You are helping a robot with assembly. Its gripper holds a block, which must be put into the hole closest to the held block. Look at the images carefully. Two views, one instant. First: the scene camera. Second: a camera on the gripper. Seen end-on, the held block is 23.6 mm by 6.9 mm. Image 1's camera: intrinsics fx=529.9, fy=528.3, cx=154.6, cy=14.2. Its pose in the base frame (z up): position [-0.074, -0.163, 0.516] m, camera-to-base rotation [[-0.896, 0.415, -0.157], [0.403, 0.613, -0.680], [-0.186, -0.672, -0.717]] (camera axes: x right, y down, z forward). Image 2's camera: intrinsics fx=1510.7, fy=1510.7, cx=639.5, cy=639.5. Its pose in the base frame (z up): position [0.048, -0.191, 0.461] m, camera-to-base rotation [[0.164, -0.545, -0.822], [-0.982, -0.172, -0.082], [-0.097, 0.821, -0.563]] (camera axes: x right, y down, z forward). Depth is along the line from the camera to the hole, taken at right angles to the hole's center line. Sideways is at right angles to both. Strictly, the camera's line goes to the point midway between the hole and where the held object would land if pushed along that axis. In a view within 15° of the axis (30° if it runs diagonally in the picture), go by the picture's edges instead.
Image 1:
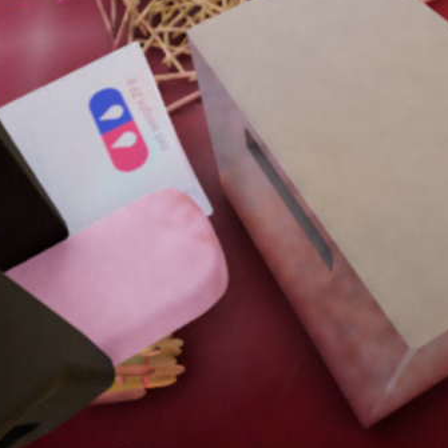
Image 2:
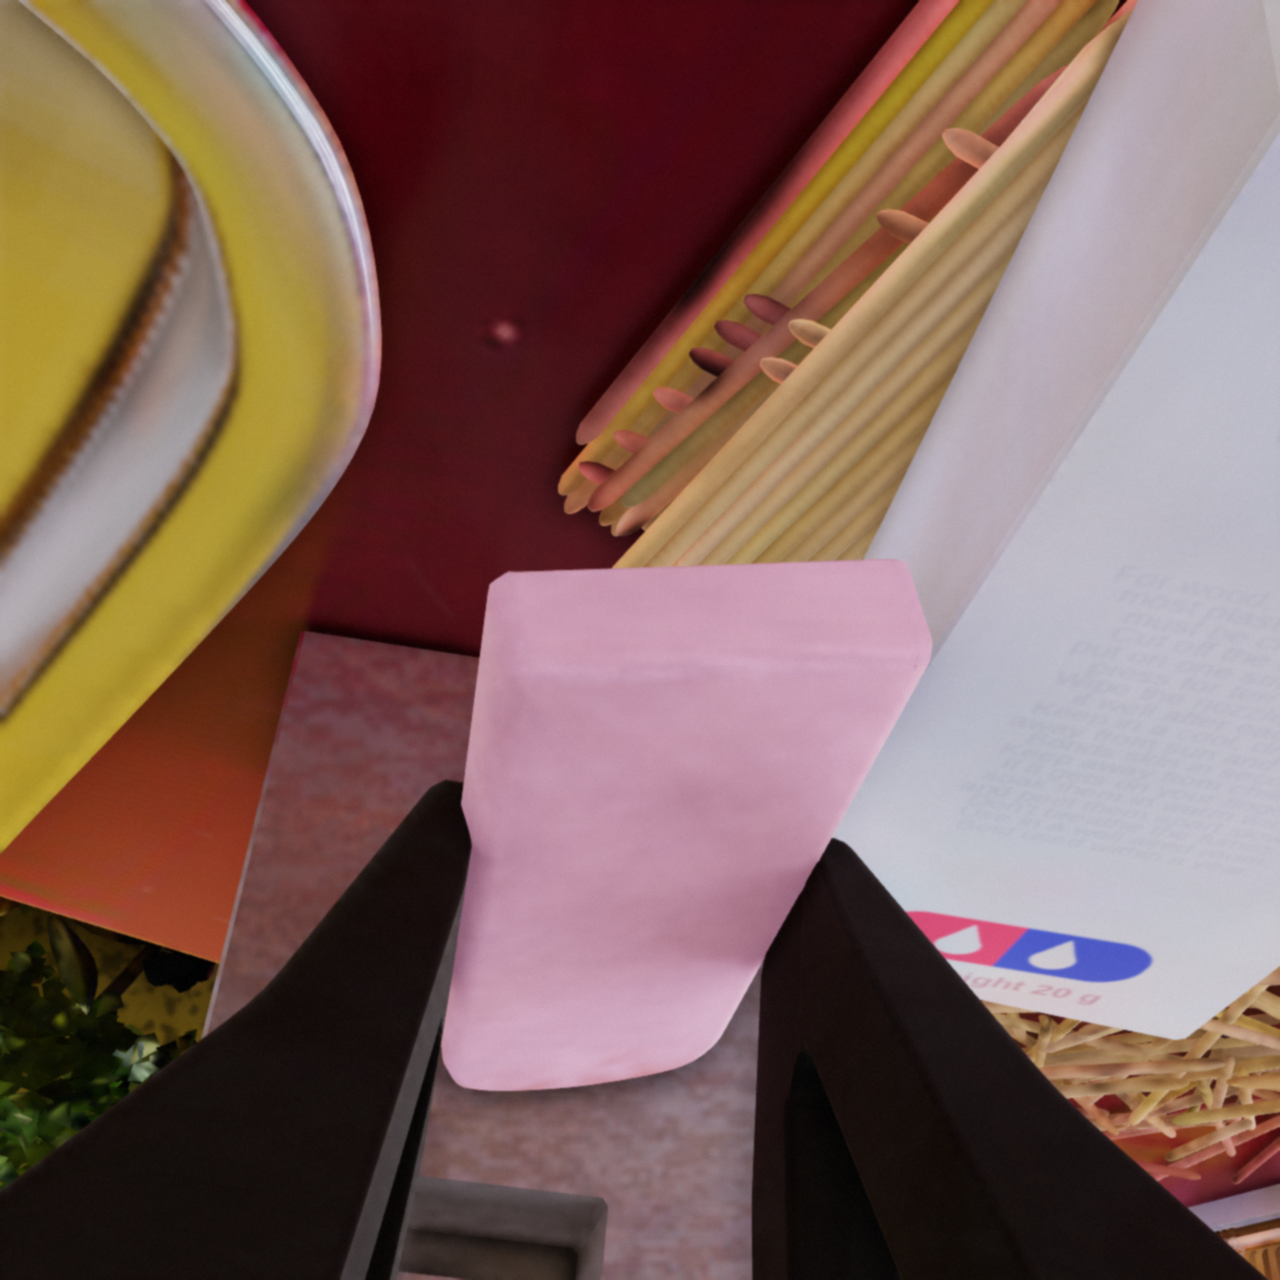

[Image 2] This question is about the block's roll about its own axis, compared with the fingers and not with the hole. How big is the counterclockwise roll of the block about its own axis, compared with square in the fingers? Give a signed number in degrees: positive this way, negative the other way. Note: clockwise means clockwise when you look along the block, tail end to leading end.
14

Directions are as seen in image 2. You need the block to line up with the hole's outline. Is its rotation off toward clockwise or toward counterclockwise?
It's off toward counterclockwise.

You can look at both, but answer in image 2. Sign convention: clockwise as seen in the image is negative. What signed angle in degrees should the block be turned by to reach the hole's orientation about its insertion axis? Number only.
-14

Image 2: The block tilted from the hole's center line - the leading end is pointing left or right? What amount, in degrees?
right, 1°

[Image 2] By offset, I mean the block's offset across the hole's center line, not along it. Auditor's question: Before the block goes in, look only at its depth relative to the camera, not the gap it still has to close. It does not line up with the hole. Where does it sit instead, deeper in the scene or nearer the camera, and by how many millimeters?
Deeper in the scene, 14.1 mm

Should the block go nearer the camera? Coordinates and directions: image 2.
Yes

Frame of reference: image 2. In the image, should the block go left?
Yes

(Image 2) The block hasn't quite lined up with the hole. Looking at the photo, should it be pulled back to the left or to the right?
It should be pulled back to the left.

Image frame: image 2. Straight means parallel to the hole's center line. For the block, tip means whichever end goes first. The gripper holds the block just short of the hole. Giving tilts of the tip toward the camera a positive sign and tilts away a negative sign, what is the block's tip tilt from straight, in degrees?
+2°

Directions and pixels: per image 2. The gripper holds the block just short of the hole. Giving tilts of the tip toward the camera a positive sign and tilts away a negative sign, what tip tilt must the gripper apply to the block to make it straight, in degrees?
-2°

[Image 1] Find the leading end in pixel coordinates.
(211, 226)

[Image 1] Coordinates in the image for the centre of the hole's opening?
(284, 193)

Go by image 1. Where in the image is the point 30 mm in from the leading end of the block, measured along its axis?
(64, 310)

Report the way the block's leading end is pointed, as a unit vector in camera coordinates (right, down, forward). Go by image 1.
[0.89, -0.44, 0.14]

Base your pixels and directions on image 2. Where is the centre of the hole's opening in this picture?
(466, 1229)

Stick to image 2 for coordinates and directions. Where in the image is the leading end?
(569, 1053)

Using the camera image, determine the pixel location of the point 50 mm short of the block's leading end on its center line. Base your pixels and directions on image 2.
(666, 767)

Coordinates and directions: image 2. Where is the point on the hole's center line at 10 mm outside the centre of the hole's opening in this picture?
(475, 1202)

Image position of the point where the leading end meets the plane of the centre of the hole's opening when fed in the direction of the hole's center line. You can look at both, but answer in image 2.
(553, 1093)

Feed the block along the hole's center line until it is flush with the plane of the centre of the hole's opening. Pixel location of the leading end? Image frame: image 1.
(266, 195)
